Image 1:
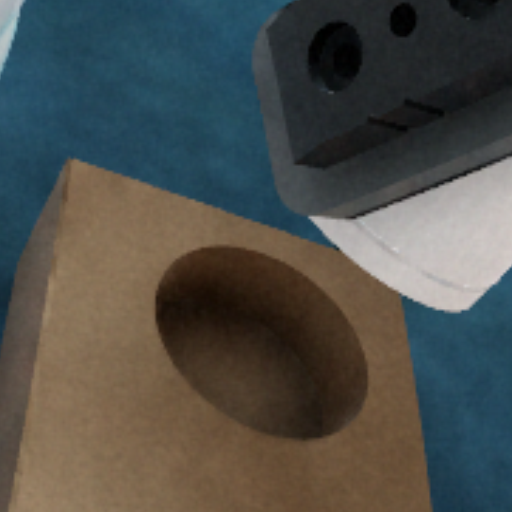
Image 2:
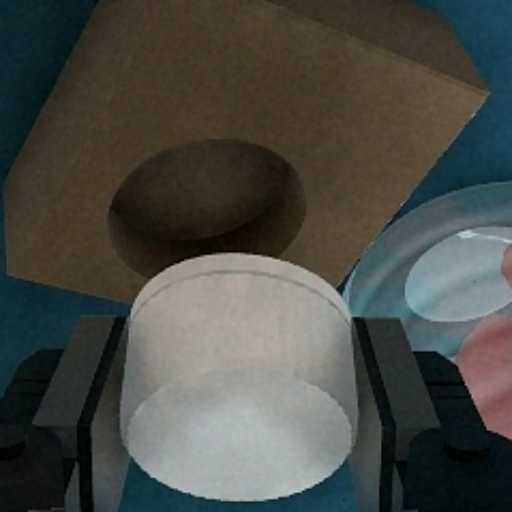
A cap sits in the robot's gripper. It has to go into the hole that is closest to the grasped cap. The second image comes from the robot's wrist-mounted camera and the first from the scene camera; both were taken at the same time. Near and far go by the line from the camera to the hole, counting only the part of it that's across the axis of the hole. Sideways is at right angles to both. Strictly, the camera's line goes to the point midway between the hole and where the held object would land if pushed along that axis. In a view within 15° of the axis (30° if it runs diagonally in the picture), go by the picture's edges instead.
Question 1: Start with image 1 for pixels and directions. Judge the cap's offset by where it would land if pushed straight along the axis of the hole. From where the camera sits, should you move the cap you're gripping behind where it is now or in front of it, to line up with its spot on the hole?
Behind

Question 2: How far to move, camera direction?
1.4 mm away from the camera.

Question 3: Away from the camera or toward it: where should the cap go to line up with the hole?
Away from it

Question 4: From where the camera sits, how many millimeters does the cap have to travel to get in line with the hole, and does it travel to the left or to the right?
1.7 mm, to the left

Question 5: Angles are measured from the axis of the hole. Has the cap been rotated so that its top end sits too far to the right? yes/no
yes

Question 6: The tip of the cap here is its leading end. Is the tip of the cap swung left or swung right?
It's swung left.

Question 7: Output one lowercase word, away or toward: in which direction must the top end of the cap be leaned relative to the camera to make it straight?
toward
